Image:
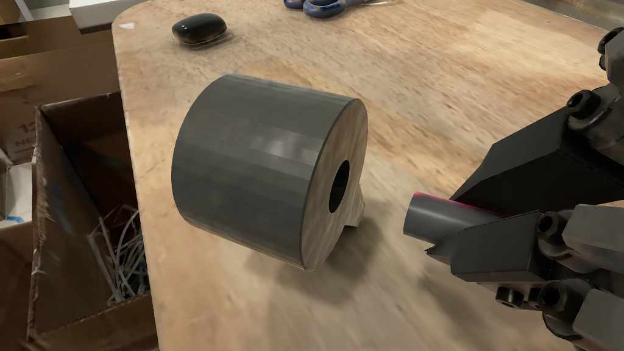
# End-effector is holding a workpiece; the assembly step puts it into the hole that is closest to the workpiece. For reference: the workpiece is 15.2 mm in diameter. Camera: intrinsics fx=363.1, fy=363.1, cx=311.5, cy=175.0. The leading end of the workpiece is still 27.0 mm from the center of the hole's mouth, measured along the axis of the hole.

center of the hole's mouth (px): [339, 186]
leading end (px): [410, 212]
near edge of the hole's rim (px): [332, 184]
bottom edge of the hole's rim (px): [331, 213]
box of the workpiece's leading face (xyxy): [403, 191, 417, 234]
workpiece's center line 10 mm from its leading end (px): [441, 222]
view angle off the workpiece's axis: 81°
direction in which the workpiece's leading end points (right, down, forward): [-0.87, -0.25, 0.42]
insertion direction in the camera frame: [-0.91, -0.27, 0.33]
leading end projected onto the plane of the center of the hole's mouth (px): [336, 190]
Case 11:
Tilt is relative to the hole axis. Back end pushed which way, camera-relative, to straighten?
Away from the camera.
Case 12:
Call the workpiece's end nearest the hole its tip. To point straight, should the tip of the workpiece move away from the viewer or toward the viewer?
toward
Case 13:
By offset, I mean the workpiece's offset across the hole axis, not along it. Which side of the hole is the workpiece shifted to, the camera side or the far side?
The camera side, 3.3 mm.
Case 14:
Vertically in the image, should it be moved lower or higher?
Higher
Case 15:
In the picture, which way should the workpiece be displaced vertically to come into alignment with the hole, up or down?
Up
